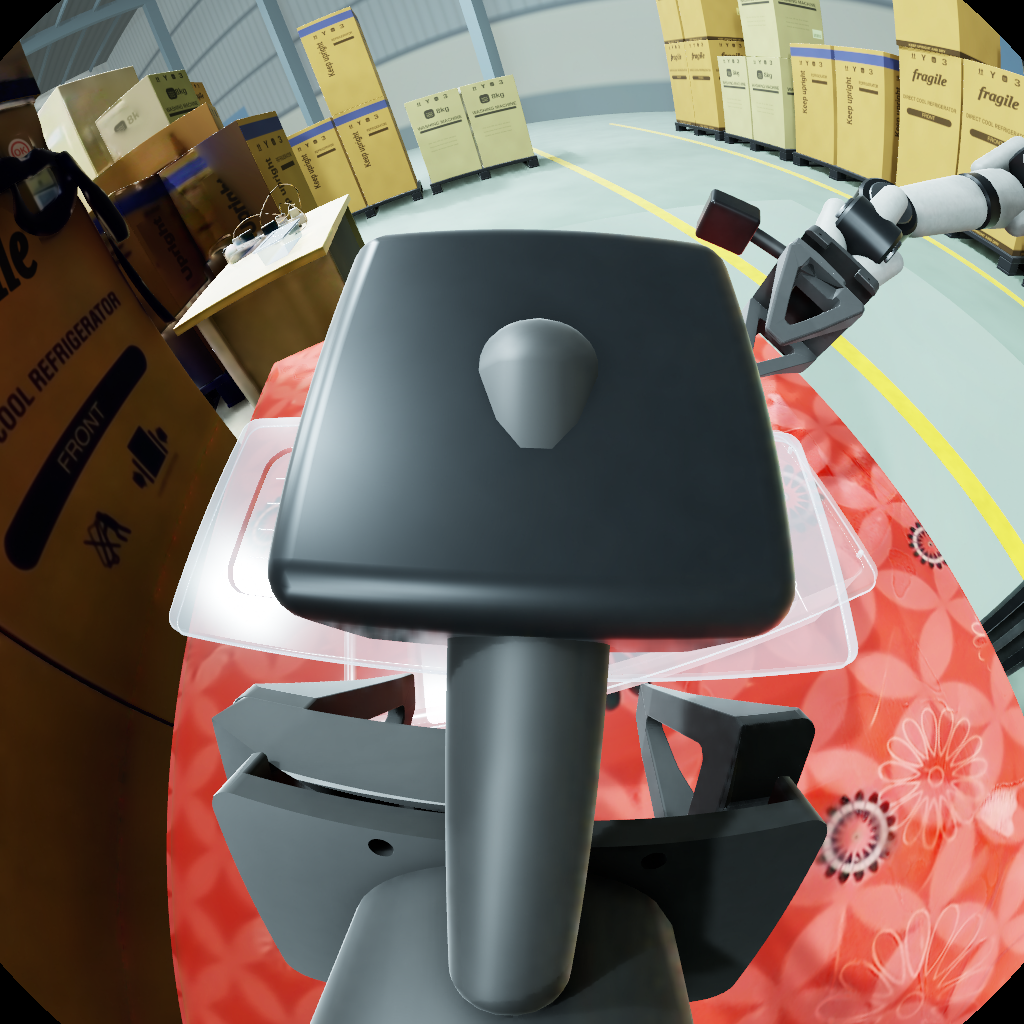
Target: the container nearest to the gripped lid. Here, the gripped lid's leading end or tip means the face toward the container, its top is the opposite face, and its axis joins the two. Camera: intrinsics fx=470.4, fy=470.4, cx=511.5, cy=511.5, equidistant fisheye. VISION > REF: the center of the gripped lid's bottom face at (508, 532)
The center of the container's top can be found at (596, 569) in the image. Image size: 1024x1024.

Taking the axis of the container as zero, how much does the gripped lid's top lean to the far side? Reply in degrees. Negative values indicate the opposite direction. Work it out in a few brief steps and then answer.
If it were straight, the gripped lid would be seen about 38° from end-on
It's seen about 30° from end-on
Its top leans 38 - 30 = 8° to the near side, so its leading end points to the far side
=> -8

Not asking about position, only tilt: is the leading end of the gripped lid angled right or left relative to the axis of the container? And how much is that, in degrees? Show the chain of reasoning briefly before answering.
Leading end at (508, 532)
10 mm back along its center line: (507, 519)
If it were straight, that would be at (501, 517)
The difference has a component of 4.9 px right
At about 2.61 px/mm, that's 4.9 / 2.61 = 1.9 mm
Its top leans asin(1.9 / 10) = 11° that way, so its leading end points left
=> Left, 11°

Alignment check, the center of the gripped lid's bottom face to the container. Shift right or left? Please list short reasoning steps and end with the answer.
Leading end at (508, 532), container at (596, 569)
Gap along the axis ≈ 53.3 mm
Pushed straight on, it lands at (534, 594)
Its miss has a component of 66.8 px left
Scale that way ≈ 2.03 px/mm
Offset = 66.8 / 2.03 = 32.9 mm
=> Right

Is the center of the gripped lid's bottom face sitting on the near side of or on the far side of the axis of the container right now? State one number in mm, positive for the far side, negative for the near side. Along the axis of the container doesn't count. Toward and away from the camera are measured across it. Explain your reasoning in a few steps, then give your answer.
Leading end at (508, 532), container at (596, 569)
Gap along the axis ≈ 53.3 mm
Pushed straight on, it lands at (534, 594)
Its miss has a component of 6.0 px to the near side
Scale that way ≈ 1.75 px/mm
Offset = 6.0 / 1.75 = 3.4 mm
=> -3.4

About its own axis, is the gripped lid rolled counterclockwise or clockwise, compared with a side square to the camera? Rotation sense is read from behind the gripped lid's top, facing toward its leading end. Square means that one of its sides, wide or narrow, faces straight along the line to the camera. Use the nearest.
Clockwise

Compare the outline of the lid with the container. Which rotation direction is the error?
Clockwise

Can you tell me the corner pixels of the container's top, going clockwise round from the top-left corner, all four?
(347, 551), (781, 426), (884, 578), (343, 736)

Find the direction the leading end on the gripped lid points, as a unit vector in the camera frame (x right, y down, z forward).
[0.03, 0.54, 0.84]

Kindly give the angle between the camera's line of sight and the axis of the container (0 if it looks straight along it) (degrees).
31°
